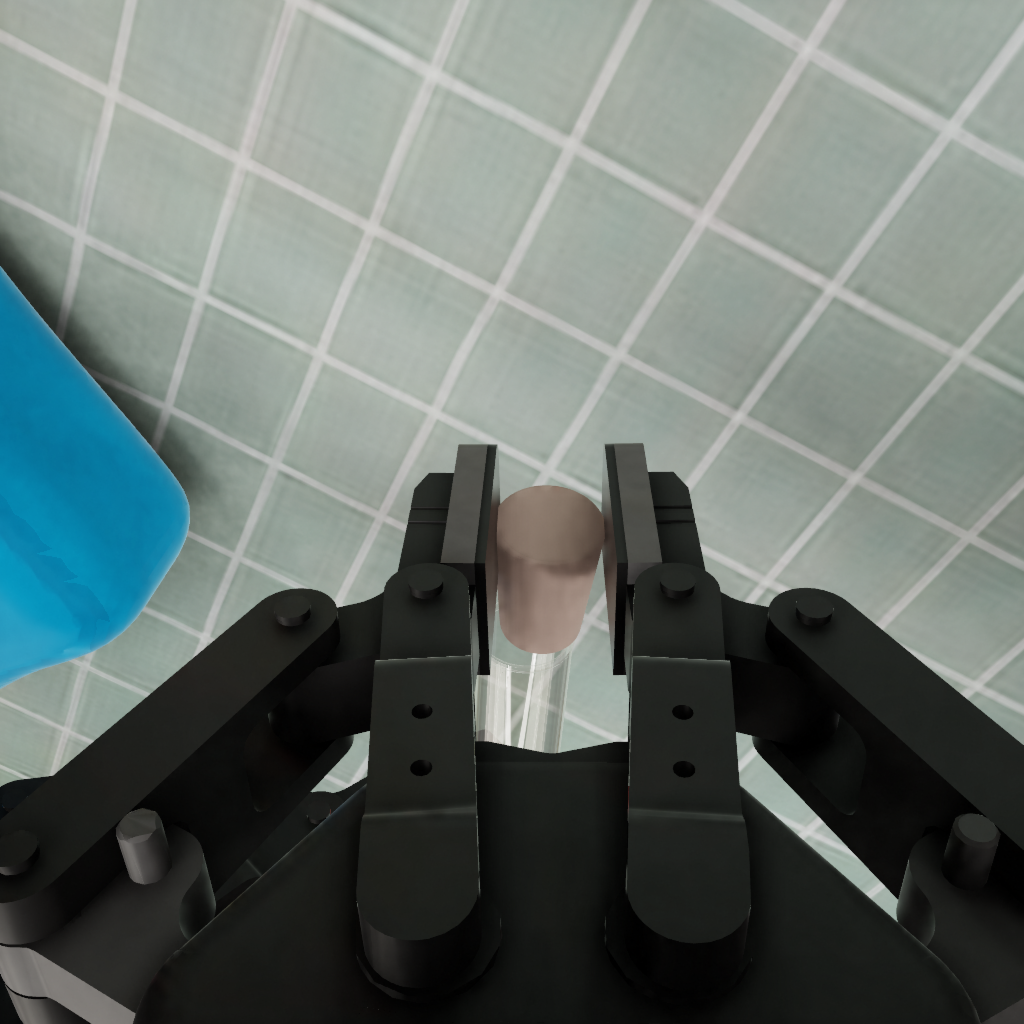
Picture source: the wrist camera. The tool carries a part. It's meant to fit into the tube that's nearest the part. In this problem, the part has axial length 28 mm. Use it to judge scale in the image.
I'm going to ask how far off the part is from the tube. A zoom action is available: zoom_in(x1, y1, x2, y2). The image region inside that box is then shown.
zoom_in(360, 410, 650, 700)
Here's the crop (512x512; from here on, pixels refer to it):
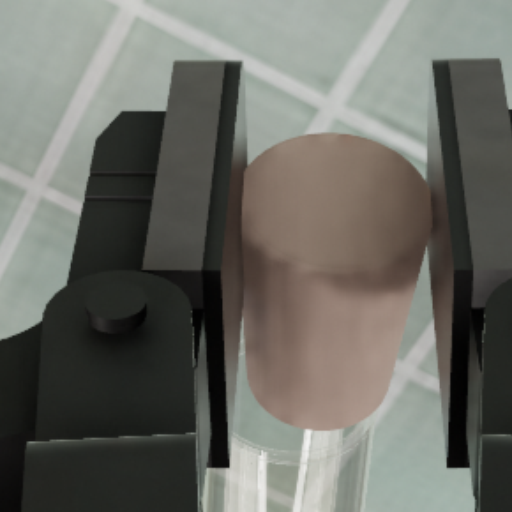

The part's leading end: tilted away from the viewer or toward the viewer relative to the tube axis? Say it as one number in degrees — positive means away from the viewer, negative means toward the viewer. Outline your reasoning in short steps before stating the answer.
If it were straight, the part would be seen about 46° from end-on
It's seen about 39° from end-on
Its rear end leans 46 - 39 = 7° toward the viewer, so its leading end points away from the viewer
Answer: 7
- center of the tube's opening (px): [290, 392]
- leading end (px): [318, 376]
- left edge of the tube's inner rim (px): [212, 385]
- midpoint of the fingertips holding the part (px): [337, 177]
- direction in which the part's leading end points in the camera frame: [-0.04, 0.70, 0.71]
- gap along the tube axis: 2.4 mm
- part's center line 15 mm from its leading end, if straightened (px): [327, 272]
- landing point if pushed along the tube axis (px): [316, 392]
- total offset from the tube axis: 2.9 mm
